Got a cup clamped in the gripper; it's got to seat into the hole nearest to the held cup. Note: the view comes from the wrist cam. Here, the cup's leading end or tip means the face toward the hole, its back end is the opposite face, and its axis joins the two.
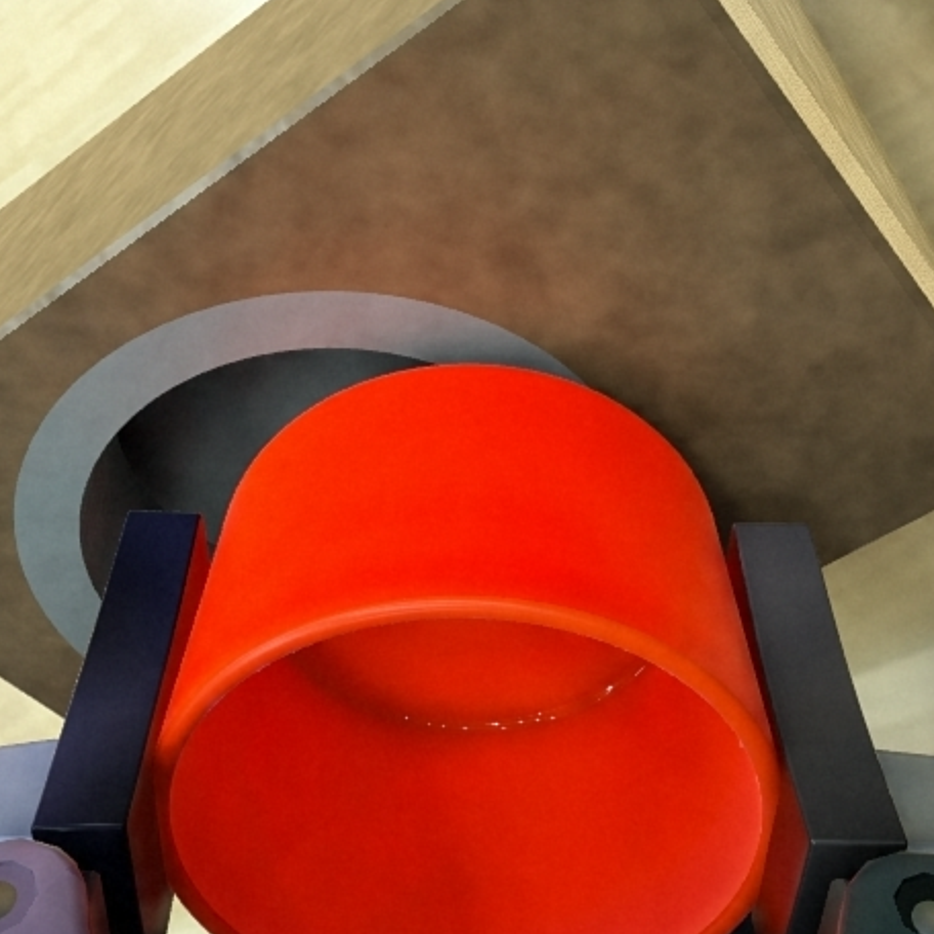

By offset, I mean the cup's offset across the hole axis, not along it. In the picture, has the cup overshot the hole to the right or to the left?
It has overshot to the right.
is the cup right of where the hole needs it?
yes
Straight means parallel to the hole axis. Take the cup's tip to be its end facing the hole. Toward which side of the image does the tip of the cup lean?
Right
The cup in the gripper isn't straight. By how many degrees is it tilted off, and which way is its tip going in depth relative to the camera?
4.2°, tip away from the camera
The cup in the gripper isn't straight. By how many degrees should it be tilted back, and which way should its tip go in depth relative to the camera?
4.2°, tip toward the camera
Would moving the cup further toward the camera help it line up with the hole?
No
